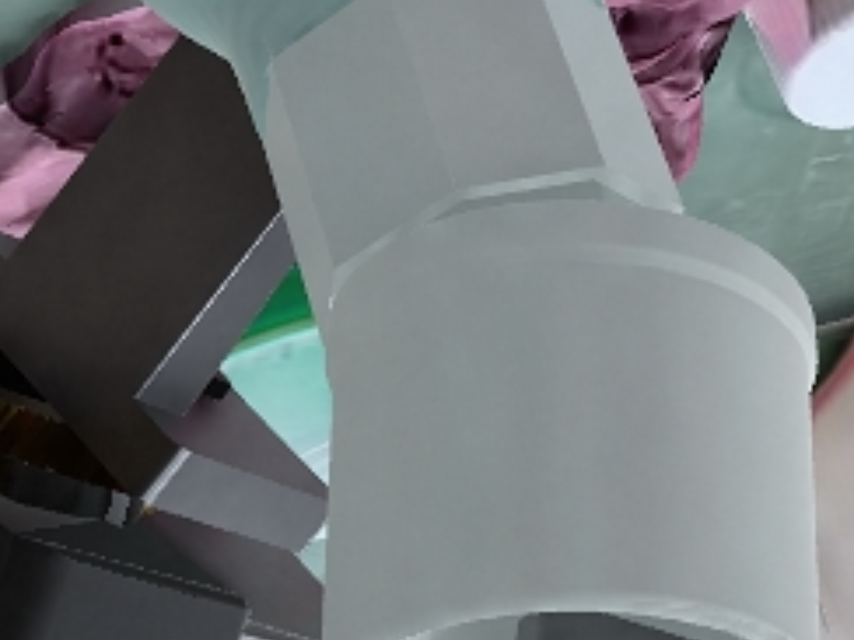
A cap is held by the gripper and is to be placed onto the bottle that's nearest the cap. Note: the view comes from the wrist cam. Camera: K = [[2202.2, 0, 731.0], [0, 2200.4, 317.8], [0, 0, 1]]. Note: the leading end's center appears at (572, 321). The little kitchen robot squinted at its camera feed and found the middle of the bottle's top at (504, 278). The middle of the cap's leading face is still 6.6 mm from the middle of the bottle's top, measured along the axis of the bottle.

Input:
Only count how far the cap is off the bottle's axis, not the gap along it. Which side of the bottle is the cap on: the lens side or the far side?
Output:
the lens side
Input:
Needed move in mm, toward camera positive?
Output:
-3.7 mm
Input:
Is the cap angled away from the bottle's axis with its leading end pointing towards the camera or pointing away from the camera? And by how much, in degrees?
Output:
6° away
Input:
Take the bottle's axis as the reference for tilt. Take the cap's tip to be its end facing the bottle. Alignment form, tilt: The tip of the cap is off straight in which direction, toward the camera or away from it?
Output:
The tip is off straight by 6° away from the camera.
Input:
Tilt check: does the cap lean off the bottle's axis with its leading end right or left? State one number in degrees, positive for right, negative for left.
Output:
17
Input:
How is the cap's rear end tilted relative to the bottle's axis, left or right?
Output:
left
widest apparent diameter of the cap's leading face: 484 px
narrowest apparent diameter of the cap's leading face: 251 px
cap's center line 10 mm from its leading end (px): (572, 459)
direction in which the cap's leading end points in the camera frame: [-0.04, -0.85, 0.52]
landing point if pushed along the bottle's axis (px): (542, 237)
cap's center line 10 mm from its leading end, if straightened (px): (620, 456)
